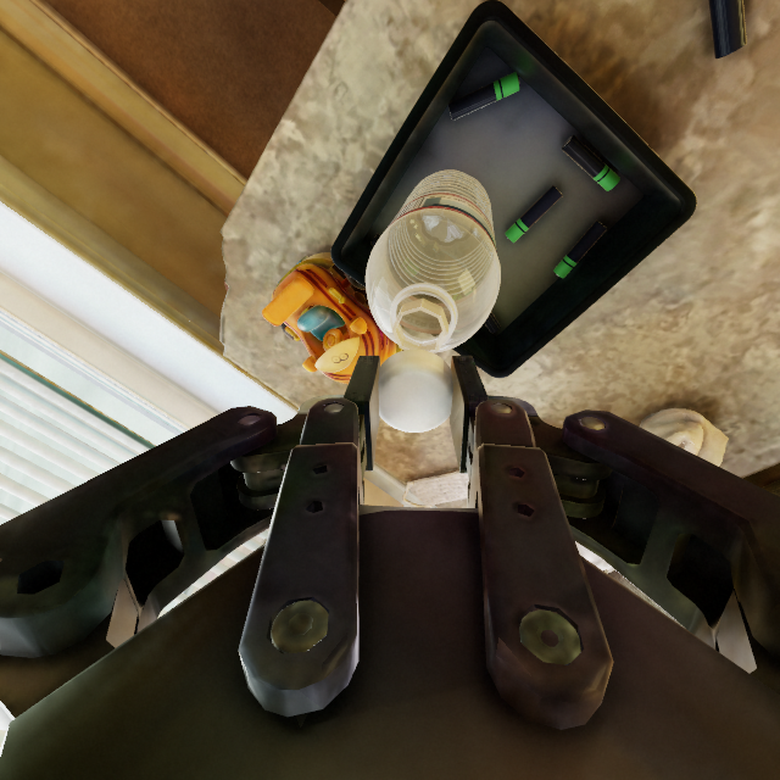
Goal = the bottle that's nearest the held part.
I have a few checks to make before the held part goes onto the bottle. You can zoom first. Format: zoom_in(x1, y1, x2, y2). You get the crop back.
zoom_in(370, 250, 530, 410)
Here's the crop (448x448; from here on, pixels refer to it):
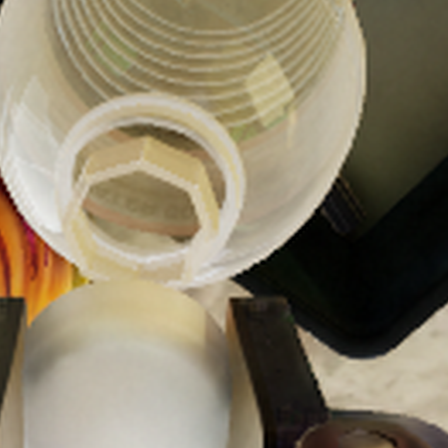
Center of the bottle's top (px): [137, 232]
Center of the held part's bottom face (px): [123, 377]
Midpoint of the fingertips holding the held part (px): [122, 372]
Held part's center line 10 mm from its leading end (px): [123, 423]
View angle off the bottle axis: 28 degrees
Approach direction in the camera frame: [0.17, -0.58, 0.80]
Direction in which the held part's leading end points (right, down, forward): [0.04, -0.53, 0.85]
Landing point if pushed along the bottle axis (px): [147, 265]

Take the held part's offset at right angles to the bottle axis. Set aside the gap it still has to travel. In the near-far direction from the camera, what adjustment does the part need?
Move it nearer the camera.

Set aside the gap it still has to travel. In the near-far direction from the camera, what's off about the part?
It's too far from the camera.

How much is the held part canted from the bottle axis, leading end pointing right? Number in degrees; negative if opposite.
-7

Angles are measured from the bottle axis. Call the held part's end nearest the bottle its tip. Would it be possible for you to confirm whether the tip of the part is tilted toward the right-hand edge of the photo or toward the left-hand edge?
It is tilted toward the left-hand edge.
